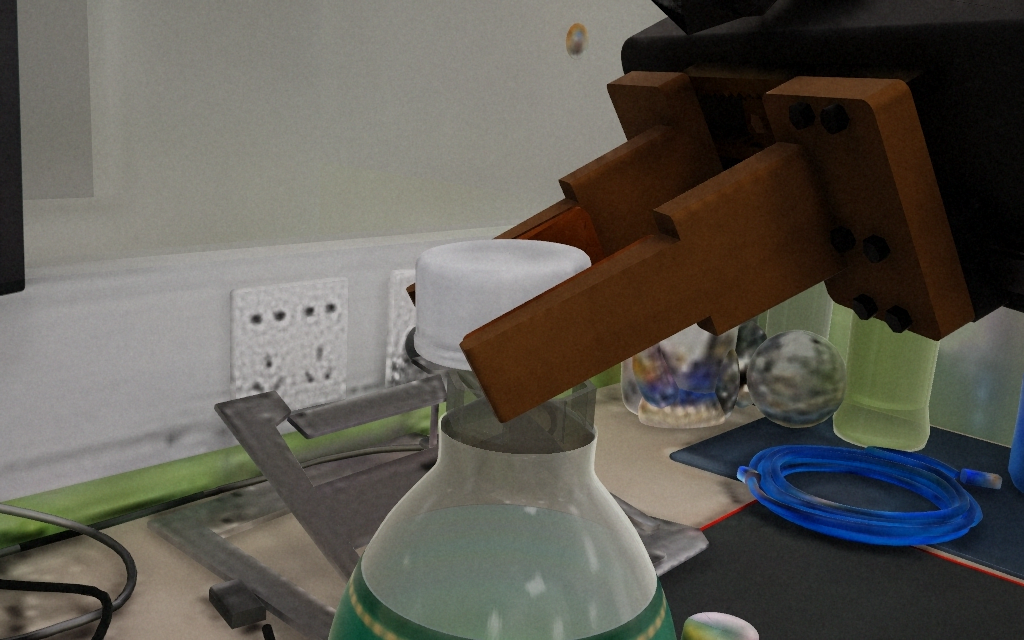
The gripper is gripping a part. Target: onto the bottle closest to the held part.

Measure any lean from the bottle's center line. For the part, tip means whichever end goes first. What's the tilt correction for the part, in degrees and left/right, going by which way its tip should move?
4° left
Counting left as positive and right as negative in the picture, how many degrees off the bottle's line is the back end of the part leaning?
4°
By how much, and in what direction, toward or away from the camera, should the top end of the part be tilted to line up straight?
2° away from the camera
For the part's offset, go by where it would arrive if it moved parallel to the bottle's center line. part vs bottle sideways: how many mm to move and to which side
3.3 mm, right
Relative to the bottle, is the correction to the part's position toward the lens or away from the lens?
Toward the lens
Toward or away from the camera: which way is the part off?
Away from the camera
